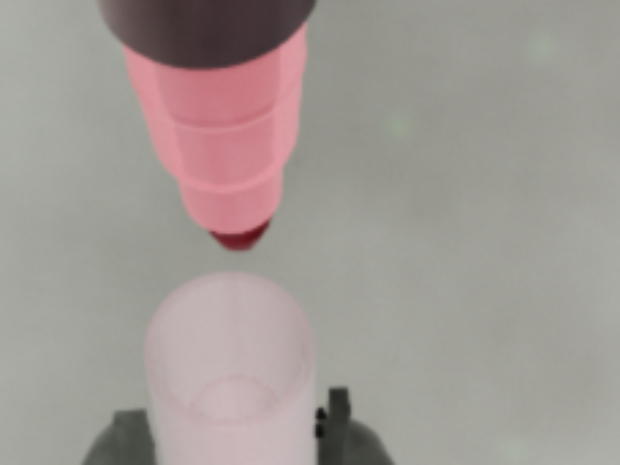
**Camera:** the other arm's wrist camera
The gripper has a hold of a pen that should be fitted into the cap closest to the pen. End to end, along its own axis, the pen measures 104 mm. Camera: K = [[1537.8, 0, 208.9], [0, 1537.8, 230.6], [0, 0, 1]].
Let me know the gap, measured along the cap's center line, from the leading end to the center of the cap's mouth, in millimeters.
16 mm
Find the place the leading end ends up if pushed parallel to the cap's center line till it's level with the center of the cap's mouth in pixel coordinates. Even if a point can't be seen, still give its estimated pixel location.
[248, 340]
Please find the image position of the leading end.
[242, 240]
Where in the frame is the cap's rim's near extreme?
[234, 418]
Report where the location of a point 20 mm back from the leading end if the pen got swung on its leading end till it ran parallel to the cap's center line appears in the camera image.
[231, 72]
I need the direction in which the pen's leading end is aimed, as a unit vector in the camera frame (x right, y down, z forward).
[0.07, 0.49, 0.87]
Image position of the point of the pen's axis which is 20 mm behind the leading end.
[221, 55]
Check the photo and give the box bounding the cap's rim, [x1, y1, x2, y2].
[155, 281, 302, 418]
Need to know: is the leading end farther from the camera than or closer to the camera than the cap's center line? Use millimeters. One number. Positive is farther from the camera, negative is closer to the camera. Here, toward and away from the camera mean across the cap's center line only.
1
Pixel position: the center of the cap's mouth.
[229, 348]
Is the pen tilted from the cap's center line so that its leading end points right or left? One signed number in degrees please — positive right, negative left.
1.2
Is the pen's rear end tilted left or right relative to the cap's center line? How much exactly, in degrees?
left, 1.2°
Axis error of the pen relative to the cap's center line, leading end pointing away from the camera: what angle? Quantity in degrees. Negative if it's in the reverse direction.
-3.1
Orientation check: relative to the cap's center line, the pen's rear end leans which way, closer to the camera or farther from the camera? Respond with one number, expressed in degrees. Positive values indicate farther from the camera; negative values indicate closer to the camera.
3.1
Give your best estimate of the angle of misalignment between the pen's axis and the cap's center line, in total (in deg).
3.3°
